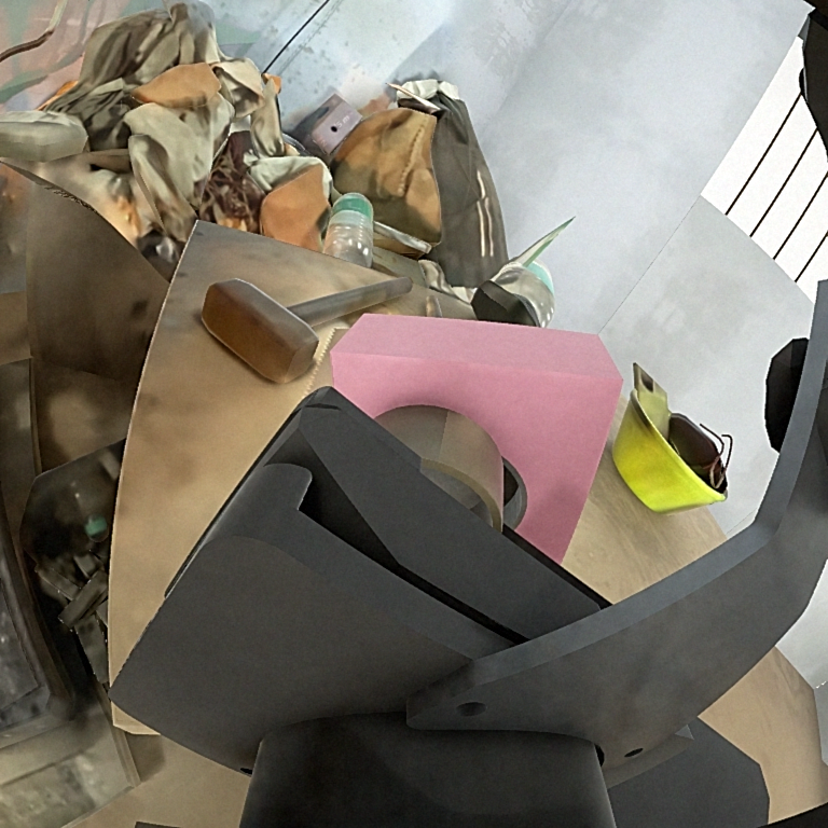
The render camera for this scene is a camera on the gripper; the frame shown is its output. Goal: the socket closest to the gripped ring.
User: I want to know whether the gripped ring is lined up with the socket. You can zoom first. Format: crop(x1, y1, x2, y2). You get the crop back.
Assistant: crop(270, 250, 620, 600)
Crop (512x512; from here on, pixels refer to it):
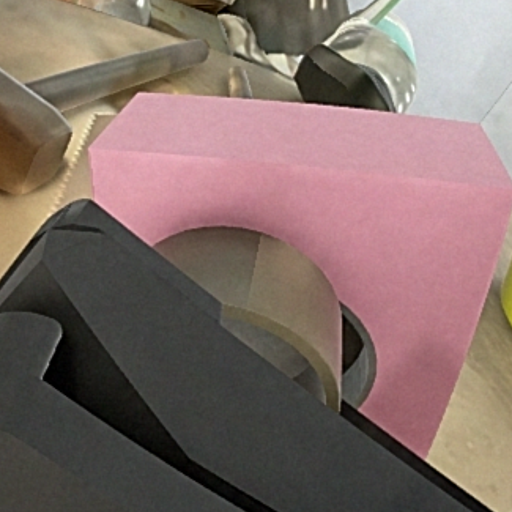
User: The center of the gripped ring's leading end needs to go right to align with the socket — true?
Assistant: Yes
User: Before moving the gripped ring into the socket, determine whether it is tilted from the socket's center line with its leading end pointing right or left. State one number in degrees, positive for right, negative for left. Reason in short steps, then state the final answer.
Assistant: Leading end at (230, 319)
10 mm back along its center line: (224, 346)
If it were straight, that would be at (223, 346)
The difference has a component of 0.5 px right
At about 4.17 px/mm, that's 0.5 / 4.17 = 0.1 mm
Its back end leans asin(0.1 / 10) = 1° that way, so its leading end points left
Answer: -1
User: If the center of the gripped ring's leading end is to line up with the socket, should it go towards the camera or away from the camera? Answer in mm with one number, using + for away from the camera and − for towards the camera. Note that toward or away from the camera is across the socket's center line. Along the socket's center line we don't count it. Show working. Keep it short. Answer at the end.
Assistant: Leading end at (230, 319), socket at (261, 367)
Gap along the axis ≈ 2.7 mm
Pushed straight in, it lands at (231, 313)
Its miss has a component of 47.2 px towards the camera
Scale that way ≈ 2.78 px/mm
Offset = 47.2 / 2.78 = 17.0 mm
Answer: 17.0
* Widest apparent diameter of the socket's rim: 211 px
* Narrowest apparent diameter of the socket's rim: 151 px
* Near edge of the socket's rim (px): (281, 284)
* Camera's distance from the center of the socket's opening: 16.6 cm
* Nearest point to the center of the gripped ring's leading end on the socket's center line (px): (260, 374)
